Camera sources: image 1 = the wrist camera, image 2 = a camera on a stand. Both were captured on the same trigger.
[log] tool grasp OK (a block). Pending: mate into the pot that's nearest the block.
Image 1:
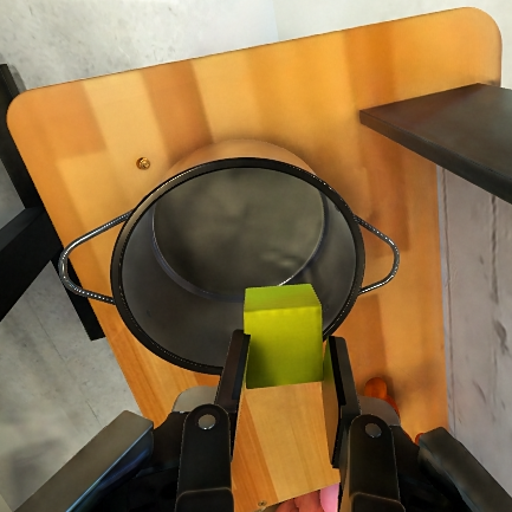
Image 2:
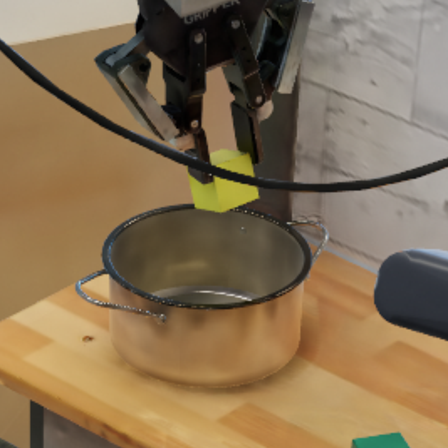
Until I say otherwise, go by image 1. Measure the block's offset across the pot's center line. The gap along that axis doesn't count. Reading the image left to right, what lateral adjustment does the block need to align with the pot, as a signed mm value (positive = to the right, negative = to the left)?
-13.6 mm
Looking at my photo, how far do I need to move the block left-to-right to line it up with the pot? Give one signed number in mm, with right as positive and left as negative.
-13.6 mm
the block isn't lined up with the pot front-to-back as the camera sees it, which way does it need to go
forward, toward the camera
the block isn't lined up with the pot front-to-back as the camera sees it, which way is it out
back, away from the camera
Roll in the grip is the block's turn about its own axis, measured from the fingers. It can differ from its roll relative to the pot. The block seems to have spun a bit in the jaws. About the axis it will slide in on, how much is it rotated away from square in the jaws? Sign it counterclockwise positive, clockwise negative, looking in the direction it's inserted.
8°
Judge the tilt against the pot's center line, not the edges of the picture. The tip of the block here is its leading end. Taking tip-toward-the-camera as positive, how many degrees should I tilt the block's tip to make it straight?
19 degrees
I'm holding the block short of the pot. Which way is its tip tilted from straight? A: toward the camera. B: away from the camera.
B
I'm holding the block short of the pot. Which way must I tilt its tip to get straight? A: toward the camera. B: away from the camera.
A
